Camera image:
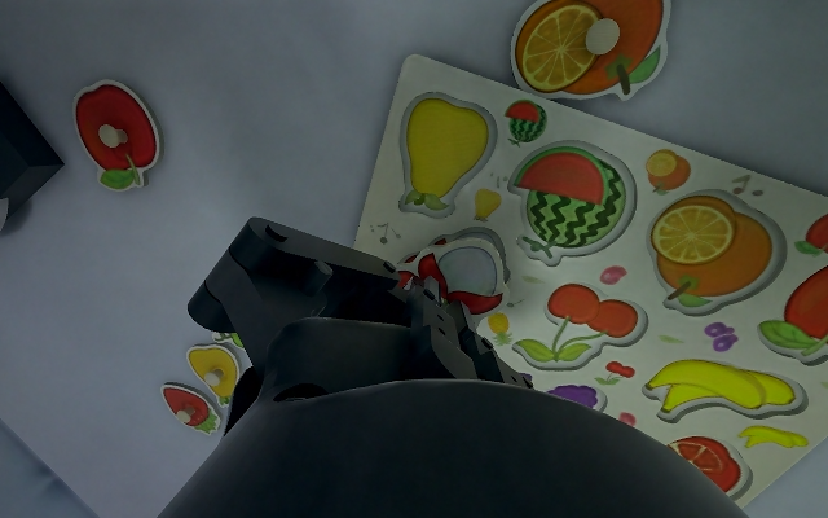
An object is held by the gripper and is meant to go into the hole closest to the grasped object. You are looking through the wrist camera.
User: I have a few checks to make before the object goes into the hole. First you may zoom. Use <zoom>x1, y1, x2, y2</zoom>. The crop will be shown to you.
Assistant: <zoom>340, 180, 550, 390</zoom>
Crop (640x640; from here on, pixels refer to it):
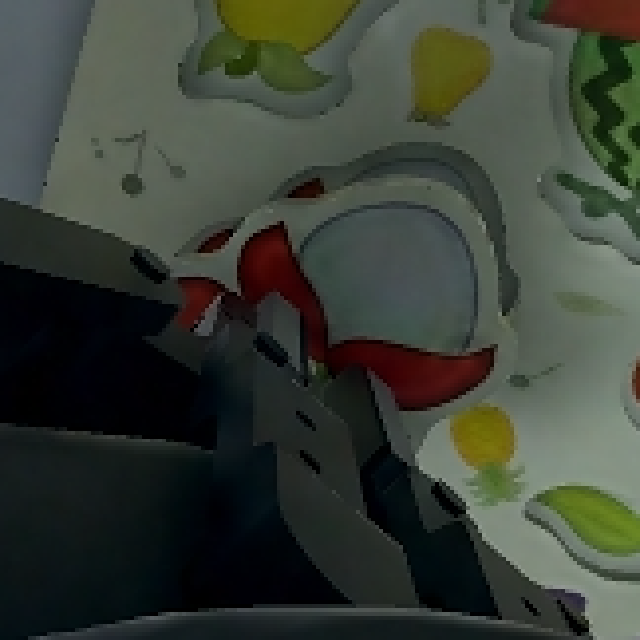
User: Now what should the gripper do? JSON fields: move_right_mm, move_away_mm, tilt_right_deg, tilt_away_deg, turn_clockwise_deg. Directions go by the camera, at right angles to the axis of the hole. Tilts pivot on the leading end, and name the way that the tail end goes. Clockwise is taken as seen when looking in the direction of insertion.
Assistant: {"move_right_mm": 2.9, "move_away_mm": 2.7, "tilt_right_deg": 2, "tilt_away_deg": -4, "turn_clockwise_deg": 0}
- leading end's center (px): [313, 353]
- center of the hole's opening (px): [339, 309]
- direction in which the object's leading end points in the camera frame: [0.24, -0.40, 0.88]
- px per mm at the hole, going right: 5.1
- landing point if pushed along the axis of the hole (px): [327, 293]
